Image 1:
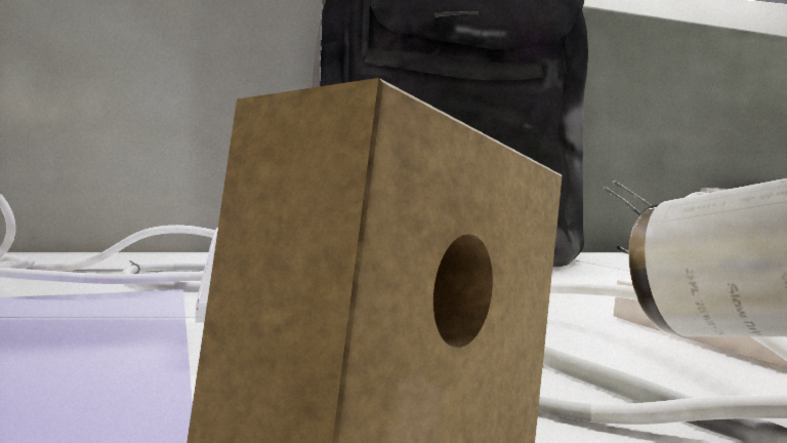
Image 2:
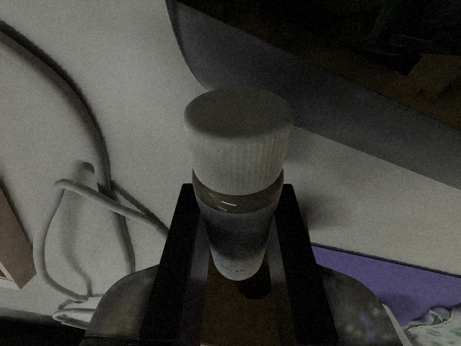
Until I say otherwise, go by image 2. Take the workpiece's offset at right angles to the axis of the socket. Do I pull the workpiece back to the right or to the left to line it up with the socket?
right

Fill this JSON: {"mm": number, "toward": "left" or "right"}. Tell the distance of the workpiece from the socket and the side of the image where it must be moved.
{"mm": 4.3, "toward": "right"}

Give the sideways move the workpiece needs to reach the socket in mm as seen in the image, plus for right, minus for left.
+4.3 mm

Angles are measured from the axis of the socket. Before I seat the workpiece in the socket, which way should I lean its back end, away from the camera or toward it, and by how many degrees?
Away from the camera, by 16 degrees.

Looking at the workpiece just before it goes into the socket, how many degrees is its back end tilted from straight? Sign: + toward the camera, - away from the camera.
+16°

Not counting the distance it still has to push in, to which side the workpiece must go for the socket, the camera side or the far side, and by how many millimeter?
To the far side, 8.0 mm.

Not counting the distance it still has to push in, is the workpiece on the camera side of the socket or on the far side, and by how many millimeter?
On the camera side, 8.0 mm.

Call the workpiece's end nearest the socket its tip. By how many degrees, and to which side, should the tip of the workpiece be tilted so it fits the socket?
8° to the right

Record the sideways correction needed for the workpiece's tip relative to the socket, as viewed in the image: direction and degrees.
Right, 8°

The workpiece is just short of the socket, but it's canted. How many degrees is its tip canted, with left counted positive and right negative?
+8°
